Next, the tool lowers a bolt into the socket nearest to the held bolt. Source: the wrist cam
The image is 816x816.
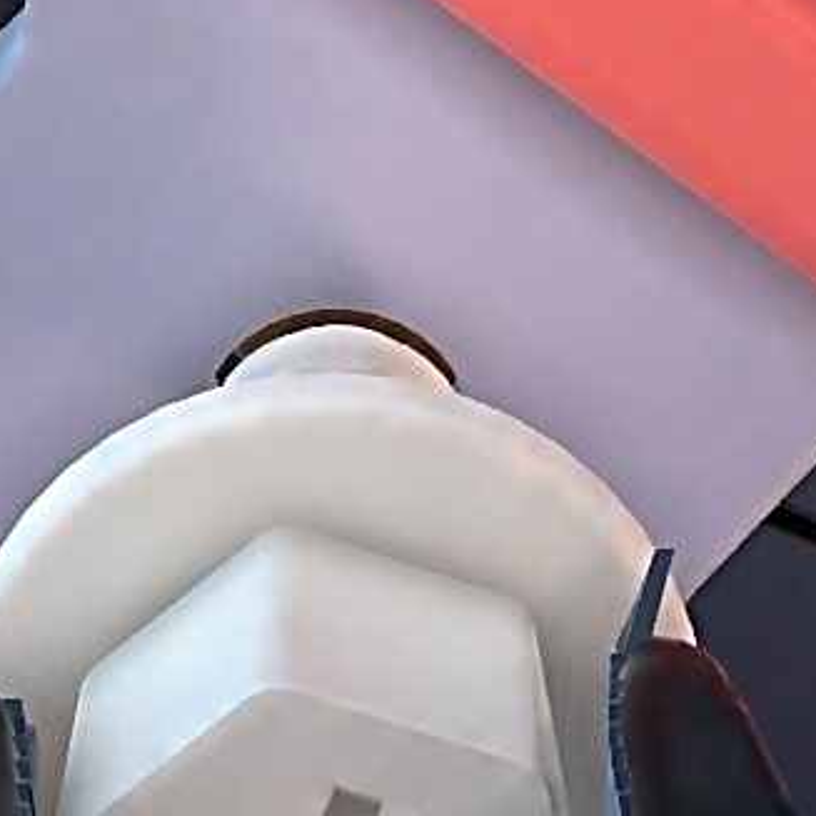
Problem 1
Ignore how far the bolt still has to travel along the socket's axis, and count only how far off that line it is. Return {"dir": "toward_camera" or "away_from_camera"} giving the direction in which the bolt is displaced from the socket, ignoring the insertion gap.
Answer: {"dir": "toward_camera"}

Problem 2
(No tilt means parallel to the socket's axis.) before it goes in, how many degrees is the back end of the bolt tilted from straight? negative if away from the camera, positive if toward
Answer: +4°
